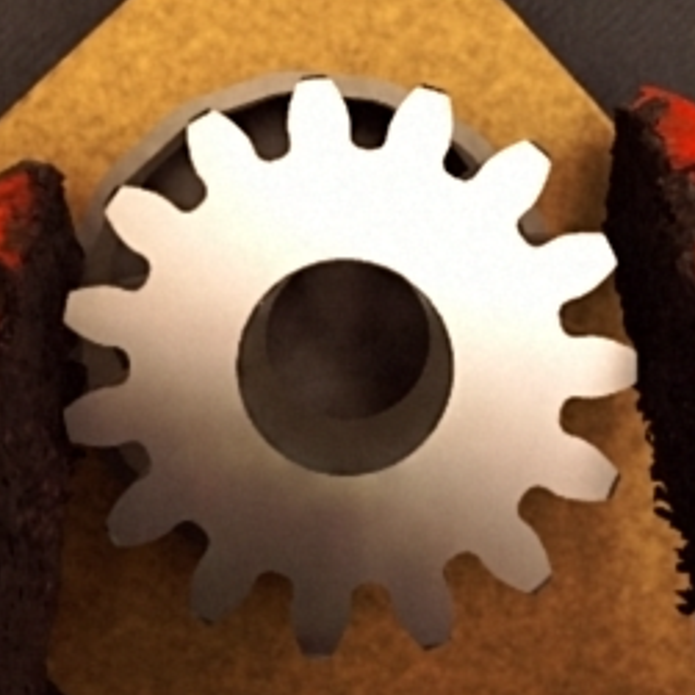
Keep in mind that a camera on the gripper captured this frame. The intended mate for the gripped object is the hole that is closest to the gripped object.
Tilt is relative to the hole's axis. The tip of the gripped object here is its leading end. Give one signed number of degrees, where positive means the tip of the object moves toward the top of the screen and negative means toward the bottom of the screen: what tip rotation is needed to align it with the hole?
5
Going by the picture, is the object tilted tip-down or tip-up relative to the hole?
tip-down
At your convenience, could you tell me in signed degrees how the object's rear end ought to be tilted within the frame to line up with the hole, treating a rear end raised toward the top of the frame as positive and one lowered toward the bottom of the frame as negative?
-5°
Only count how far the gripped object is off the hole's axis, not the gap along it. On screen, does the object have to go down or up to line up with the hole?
Up
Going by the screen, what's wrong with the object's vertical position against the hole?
It's low
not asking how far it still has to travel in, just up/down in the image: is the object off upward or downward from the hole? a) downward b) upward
a
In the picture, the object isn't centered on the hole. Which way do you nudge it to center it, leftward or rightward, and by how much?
Leftward, 4 mm
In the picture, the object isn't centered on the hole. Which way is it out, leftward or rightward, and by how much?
Rightward, 4 mm
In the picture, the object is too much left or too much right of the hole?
Too much right
